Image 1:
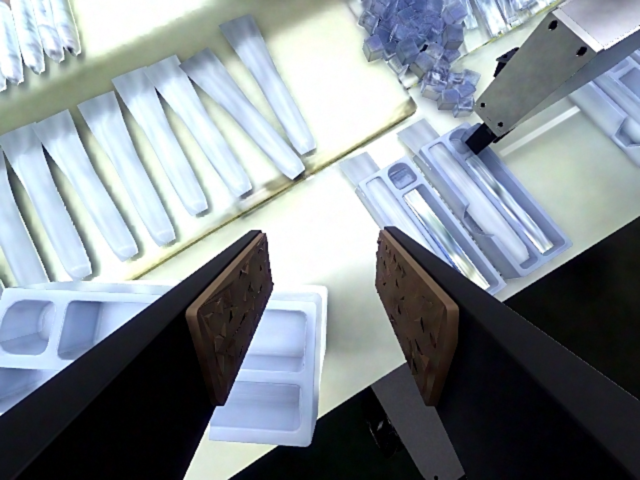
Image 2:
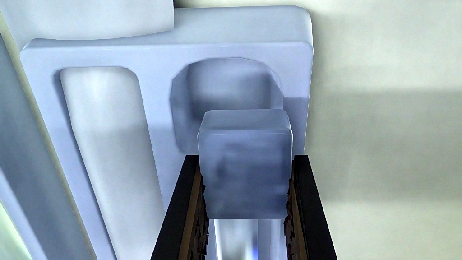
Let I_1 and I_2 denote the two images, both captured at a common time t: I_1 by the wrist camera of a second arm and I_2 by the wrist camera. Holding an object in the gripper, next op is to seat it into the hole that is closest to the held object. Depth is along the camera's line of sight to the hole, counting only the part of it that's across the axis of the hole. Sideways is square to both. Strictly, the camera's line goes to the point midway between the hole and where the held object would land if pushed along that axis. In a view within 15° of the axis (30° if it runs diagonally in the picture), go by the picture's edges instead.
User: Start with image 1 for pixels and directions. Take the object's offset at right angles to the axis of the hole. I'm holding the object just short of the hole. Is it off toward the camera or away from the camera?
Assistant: It's off away from the camera.
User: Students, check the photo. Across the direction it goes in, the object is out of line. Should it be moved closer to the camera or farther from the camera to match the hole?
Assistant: Closer
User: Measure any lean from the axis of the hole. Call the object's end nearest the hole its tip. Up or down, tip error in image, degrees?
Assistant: Down 11°
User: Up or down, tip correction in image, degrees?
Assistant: Up 11°
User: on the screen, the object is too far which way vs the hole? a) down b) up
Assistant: a
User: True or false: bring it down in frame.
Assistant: False
